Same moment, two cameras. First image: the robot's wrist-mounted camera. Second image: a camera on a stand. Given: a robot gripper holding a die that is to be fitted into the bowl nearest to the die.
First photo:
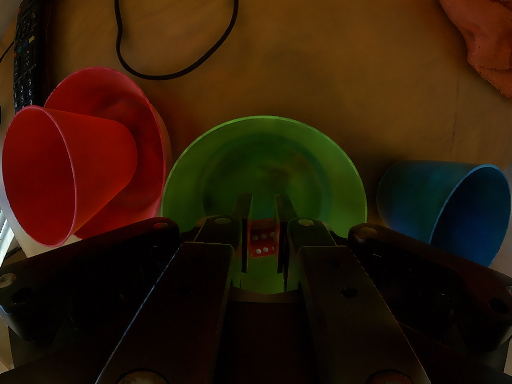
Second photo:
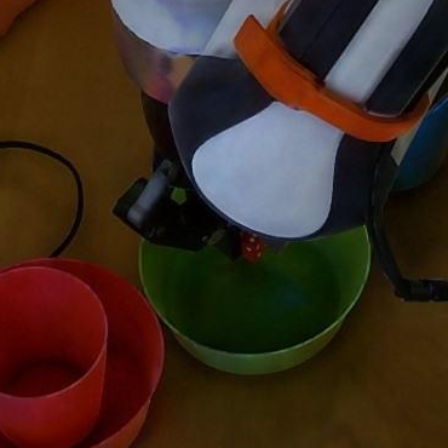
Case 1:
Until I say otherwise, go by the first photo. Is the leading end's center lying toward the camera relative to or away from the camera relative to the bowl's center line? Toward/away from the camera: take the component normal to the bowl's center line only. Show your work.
The first photo: leading end at [264, 231], bowl at [263, 228]
The second photo: leading end at [251, 246], bowl at [254, 255]
Let g be the gap along the axis, d the offset away from the first photo's camera, and s the offset to the right in the first photo
s ≈ 0.4 mm
In the first photo it looks 1.4 mm out along the axis: 0.4 g + 0.92 d = 1.4
In the second photo it looks 4.6 mm out along the axis: 0.51 g - 0.64 d + 0.57 s = 4.6
Solving: g = 6.8 mm, d = -1.4 mm
So: toward
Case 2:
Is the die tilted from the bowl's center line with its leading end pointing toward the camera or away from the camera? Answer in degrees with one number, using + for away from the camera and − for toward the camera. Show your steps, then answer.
If it were straight, the die would be seen about 24° from end-on
It's seen about 24° from end-on
Its rear end leans 24 - 24 = 0°
So: 0
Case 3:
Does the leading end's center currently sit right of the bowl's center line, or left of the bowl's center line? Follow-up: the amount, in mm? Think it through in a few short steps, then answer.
Leading end at [264, 231], bowl at [263, 228]
Gap along the axis ≈ 6.8 mm
Pushed straight in, it lands at [264, 226]
Its miss has a component of 0.8 px right
Scale that way ≈ 1.84 px/mm
Offset = 0.8 / 1.84 = 0.4 mm
So: right, 0.4 mm
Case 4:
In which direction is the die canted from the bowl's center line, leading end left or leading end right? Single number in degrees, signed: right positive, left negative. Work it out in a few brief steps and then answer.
Leading end at [264, 231]
10 mm back along its center line: [264, 239]
If it were straight, that would be at [264, 239]
The difference has a component of 0.2 px left
At about 2.1 px/mm, that's 0.2 / 2.1 = 0.1 mm
Its rear end leans asin(0.1 / 10) = 1° that way, so its leading end points right
So: 1
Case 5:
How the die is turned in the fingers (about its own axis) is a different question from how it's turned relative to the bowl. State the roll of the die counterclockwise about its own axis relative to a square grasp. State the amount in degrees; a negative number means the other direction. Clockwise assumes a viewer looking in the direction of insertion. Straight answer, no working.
13
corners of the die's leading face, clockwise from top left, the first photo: [247, 221], [276, 216], [280, 240], [253, 245]
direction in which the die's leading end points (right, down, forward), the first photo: [0.04, -0.25, 0.97]
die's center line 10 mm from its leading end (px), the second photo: [250, 236]
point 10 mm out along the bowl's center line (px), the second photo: [252, 245]
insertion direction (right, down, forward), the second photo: [0.13, 0.53, 0.84]
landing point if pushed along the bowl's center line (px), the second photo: [252, 253]
